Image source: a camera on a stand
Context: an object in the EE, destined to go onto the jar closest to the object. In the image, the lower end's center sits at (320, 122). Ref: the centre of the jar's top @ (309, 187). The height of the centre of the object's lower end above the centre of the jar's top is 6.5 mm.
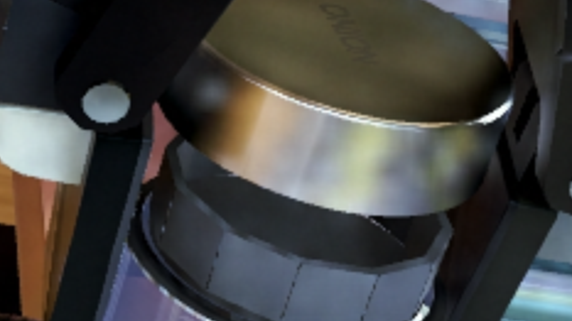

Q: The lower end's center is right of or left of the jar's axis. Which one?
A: left
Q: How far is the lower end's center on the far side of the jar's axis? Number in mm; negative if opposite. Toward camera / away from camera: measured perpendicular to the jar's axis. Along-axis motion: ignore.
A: 5.3
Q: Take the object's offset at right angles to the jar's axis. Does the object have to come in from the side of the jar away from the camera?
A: Yes
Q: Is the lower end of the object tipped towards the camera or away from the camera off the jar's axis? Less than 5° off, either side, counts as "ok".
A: ok
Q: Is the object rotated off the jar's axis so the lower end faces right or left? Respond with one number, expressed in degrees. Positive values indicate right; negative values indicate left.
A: 0.9
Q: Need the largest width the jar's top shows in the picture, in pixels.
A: 296 px
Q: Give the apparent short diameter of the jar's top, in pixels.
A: 137 px
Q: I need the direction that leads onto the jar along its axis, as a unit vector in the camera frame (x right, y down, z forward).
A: [-0.25, 0.83, 0.49]
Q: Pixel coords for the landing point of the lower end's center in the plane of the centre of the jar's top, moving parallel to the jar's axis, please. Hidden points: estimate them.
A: (305, 166)
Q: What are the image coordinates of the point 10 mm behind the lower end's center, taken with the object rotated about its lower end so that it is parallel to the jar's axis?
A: (343, 54)
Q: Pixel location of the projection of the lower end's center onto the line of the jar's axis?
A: (324, 144)
